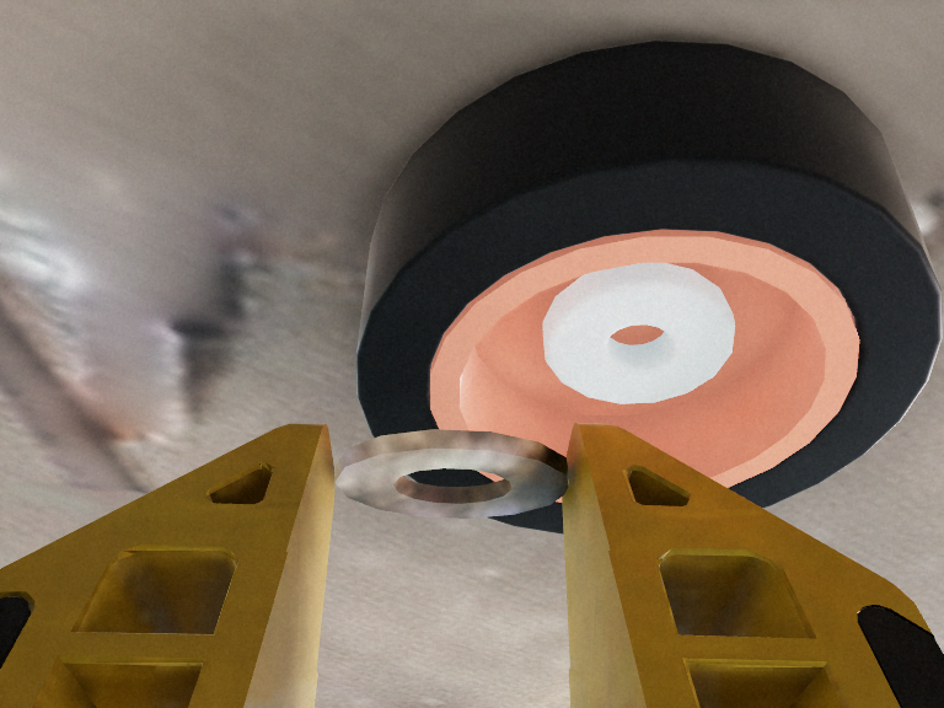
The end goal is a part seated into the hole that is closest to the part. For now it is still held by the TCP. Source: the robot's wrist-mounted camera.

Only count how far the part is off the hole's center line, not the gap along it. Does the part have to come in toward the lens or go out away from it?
out

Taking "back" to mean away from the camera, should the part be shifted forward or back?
back

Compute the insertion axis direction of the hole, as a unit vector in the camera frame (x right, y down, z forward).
[0.02, -0.77, 0.64]

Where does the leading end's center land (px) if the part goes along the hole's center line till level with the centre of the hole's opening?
(456, 387)

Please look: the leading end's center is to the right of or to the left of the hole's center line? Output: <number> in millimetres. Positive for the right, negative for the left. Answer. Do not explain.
-22

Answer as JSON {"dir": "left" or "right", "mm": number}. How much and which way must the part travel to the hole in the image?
{"dir": "right", "mm": 22}

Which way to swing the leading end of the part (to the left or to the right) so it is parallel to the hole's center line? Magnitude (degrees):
1° left

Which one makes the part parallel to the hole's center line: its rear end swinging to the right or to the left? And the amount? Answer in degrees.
1° right

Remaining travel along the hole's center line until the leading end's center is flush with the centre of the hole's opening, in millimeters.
12 mm

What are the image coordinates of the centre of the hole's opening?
(639, 394)

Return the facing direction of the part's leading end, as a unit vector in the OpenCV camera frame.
[0.02, -0.91, 0.42]

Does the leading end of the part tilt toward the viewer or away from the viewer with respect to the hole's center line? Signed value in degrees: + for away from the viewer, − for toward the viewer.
-15

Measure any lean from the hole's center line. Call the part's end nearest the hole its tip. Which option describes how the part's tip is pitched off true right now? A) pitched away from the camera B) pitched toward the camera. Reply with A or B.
B

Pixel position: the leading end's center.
(453, 469)

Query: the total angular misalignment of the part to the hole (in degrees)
15
